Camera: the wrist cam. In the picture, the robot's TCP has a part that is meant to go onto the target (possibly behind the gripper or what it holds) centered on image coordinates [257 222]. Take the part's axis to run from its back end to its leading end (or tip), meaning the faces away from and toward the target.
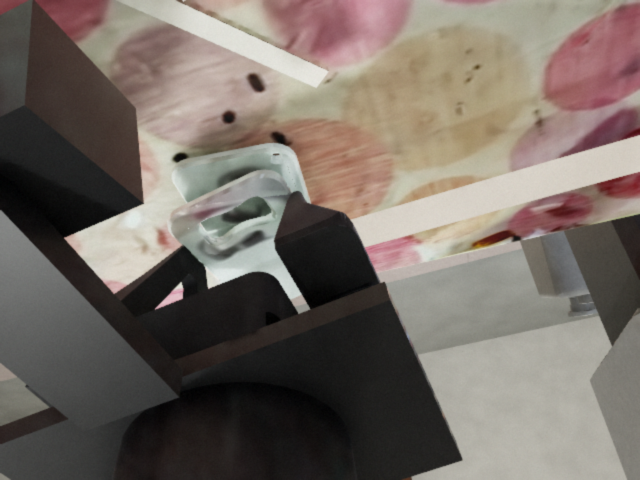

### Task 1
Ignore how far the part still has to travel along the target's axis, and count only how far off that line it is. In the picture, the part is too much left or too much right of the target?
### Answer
Too much right

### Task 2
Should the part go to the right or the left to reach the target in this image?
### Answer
The left

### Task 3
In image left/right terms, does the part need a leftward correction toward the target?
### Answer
Yes

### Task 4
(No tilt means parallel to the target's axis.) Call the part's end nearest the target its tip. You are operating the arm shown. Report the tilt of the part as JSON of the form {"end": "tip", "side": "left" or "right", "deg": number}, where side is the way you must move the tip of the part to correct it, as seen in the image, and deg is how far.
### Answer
{"end": "tip", "side": "right", "deg": 9}

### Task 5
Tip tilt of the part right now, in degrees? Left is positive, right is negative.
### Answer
+9°

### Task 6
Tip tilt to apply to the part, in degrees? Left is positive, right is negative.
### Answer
-9°

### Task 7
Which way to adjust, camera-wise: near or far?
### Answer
Near.

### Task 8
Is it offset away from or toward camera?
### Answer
Away

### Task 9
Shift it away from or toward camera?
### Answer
Toward

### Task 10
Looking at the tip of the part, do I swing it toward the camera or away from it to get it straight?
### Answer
Toward

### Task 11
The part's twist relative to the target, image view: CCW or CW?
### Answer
CCW

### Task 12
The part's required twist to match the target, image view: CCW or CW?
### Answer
CW

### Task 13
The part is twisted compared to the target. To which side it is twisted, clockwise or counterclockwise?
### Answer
Counterclockwise
